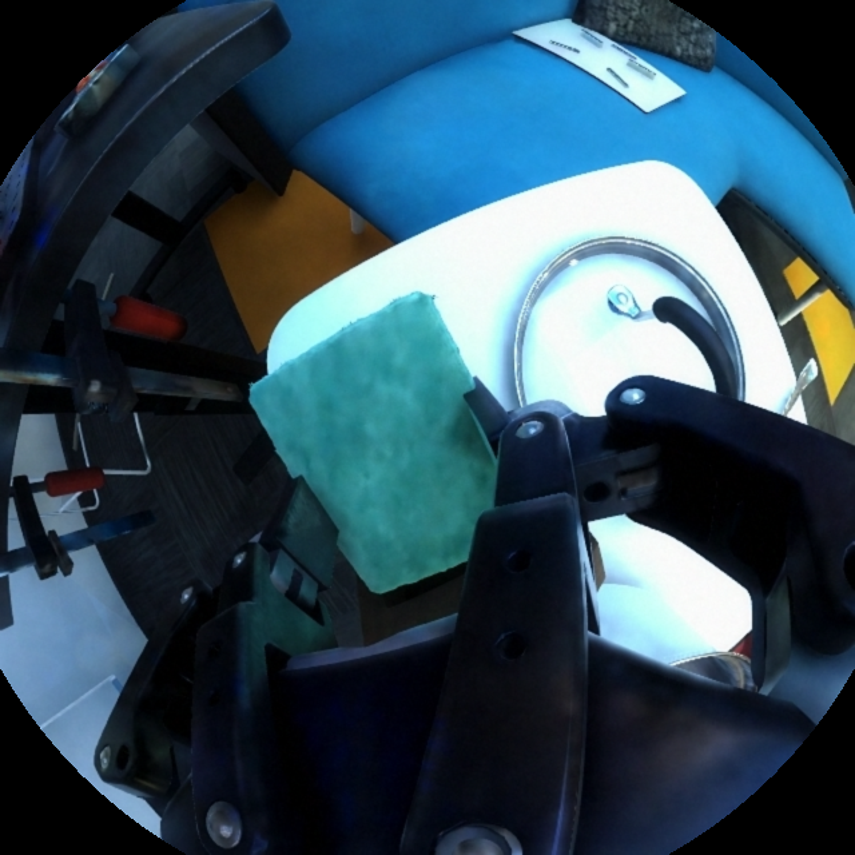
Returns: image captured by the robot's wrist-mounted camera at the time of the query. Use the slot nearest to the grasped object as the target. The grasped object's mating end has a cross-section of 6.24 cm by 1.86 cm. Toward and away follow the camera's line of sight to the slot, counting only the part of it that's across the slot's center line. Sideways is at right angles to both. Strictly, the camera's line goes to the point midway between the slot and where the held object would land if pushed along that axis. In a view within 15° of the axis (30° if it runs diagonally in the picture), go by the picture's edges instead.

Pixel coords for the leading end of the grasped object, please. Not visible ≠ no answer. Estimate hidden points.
(453, 556)
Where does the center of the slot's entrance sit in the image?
(454, 554)
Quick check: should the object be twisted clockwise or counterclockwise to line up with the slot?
counterclockwise
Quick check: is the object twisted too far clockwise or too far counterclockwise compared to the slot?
clockwise
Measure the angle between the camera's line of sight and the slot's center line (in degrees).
38°
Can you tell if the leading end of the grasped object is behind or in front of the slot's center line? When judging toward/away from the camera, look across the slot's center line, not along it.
in front
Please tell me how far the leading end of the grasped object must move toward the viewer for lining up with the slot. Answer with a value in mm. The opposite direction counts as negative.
-4.0
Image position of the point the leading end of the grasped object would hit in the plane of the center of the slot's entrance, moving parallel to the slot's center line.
(459, 561)
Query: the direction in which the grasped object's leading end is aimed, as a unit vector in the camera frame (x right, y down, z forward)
[0.45, 0.87, 0.22]
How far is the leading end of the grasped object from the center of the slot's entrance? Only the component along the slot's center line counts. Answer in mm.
4.5 mm
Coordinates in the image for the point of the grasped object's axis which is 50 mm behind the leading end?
(383, 433)
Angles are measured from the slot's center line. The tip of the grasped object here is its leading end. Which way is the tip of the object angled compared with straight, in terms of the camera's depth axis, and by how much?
Toward the camera, 17°
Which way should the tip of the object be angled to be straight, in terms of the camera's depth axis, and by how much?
Away from the camera, 17°
